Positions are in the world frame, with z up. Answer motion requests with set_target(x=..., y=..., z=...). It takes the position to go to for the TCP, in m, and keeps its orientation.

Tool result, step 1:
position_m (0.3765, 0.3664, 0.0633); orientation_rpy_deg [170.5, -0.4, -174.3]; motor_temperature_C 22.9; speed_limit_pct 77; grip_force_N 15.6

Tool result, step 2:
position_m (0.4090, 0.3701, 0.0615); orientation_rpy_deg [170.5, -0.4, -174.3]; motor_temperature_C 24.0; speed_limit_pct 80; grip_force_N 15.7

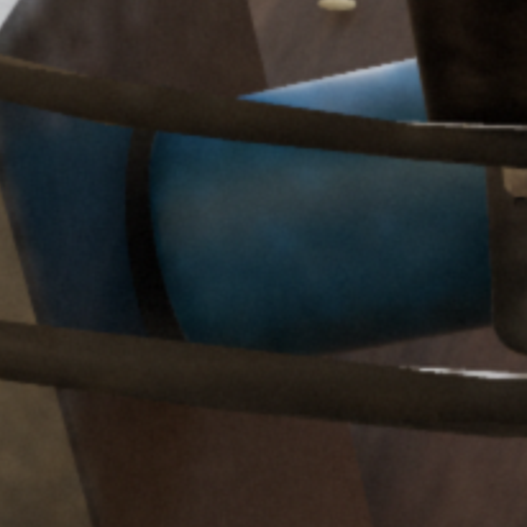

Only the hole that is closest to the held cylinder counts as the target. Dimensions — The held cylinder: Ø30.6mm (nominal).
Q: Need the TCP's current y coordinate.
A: 0.3701 m

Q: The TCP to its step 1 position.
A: set_target(x=0.3765, y=0.3664, z=0.0633)
